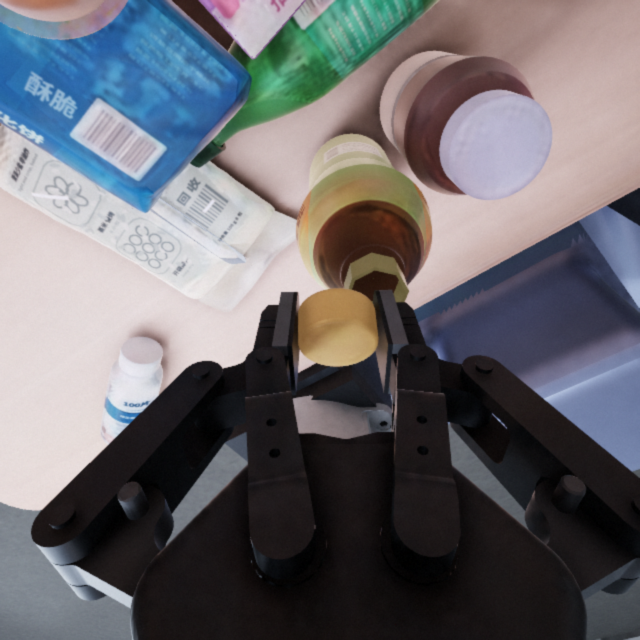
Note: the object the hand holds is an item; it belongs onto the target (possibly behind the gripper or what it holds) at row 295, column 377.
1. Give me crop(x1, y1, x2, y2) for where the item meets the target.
crop(240, 240, 450, 450)
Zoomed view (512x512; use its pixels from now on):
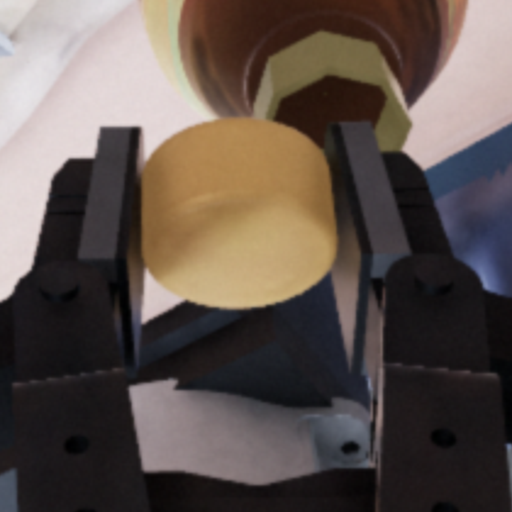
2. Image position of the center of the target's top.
(334, 135)
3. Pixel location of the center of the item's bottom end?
(234, 178)
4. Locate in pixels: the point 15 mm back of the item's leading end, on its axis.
(238, 252)
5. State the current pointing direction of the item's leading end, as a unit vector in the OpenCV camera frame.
[-0.02, -0.78, 0.63]
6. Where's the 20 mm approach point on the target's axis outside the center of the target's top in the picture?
(348, 204)
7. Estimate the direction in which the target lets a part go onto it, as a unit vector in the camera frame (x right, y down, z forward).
[0.01, -0.57, 0.82]
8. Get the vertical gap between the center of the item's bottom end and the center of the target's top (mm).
5.1 mm
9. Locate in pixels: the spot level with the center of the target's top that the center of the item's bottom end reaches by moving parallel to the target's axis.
(234, 161)
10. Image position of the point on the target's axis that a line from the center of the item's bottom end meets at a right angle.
(337, 151)
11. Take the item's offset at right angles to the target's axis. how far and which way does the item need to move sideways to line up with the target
17.0 mm right
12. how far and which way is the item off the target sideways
17.0 mm left
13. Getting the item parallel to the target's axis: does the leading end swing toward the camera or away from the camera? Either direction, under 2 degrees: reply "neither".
away
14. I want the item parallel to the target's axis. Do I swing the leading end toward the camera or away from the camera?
away
